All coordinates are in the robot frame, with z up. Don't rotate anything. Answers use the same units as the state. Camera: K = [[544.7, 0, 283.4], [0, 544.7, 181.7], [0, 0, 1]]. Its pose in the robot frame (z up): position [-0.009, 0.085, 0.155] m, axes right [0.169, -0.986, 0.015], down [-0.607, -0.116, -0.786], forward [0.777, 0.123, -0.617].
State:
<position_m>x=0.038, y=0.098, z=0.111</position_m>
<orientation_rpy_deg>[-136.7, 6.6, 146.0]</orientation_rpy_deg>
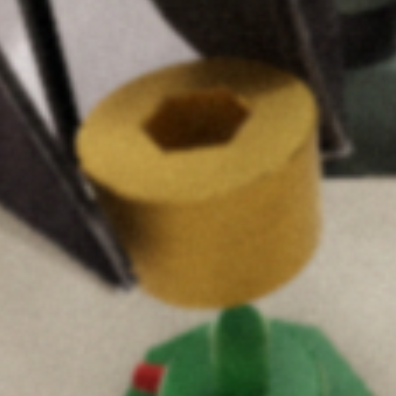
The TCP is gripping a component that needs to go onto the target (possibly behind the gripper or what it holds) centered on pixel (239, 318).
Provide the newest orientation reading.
[-136.7, 6.6, 146.0]
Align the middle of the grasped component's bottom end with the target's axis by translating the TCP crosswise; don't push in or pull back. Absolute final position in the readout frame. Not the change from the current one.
x=0.037, y=0.096, z=0.111
